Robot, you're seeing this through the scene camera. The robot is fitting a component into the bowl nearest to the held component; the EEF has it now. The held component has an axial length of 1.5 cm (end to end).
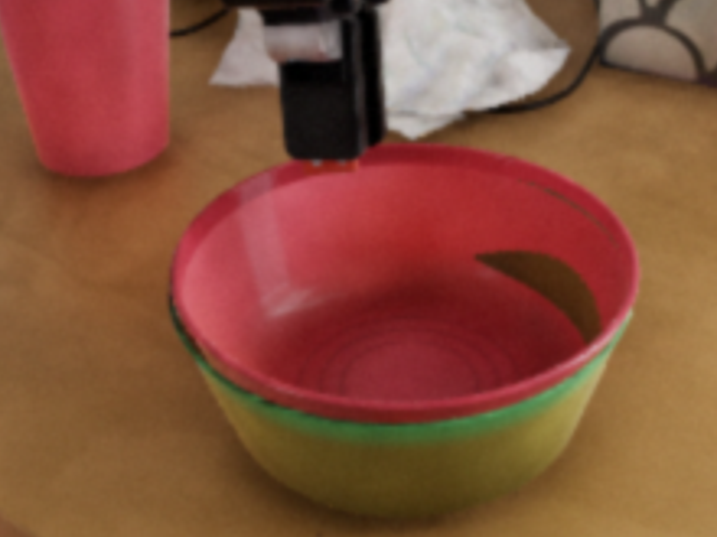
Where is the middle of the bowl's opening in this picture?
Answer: [404, 253]

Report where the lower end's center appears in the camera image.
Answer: [330, 168]

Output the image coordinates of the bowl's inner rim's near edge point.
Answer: [421, 403]

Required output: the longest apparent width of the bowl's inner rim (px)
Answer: 451 px

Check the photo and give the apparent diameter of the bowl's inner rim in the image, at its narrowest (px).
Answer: 252 px

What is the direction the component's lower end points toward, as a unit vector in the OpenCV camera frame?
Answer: [0.05, 0.99, 0.16]

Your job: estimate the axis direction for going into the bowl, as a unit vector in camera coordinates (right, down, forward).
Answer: [-0.01, 0.91, 0.41]

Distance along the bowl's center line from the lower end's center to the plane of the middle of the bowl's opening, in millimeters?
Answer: 11.1 mm

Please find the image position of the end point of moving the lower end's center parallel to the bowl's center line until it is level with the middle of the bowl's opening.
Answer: [332, 202]

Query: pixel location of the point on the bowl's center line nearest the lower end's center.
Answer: [402, 217]

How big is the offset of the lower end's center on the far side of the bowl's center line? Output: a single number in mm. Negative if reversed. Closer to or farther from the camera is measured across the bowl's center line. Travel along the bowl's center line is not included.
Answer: 27.2

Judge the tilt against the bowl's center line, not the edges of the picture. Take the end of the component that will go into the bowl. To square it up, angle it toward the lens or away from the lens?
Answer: Away from the lens

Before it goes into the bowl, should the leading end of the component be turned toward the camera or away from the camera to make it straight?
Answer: away

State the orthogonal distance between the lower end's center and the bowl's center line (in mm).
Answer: 32.9 mm
